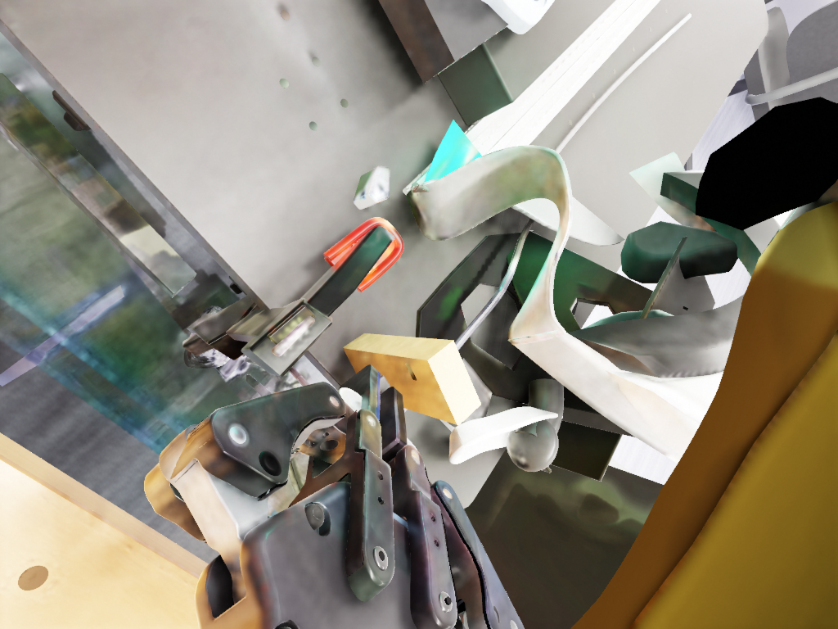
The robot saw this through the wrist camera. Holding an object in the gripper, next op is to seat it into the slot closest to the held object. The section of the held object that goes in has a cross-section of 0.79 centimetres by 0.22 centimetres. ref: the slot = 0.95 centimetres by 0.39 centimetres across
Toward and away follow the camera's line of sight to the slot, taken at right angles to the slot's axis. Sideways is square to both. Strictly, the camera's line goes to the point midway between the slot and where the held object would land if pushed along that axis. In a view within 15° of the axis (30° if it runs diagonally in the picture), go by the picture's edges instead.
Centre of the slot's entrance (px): [411, 372]
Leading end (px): [387, 381]
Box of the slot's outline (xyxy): [405, 363, 416, 380]
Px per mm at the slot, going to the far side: 0.9
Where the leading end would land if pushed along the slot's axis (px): [401, 370]
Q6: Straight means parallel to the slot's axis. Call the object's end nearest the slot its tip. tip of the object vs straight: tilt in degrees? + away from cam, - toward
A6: -18.8°
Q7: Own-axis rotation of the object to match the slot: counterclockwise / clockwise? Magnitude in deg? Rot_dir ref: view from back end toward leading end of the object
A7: Can't tell exactly from this view: probably between 9.0 deg clockwise and 20.0 deg counterclockwise. A closer look or another angle would help.
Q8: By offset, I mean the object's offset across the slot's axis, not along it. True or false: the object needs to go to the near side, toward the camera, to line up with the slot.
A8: True
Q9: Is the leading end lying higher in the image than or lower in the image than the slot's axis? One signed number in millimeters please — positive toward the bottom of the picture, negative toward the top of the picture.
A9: -3.4
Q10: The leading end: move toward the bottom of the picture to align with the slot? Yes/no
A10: Yes
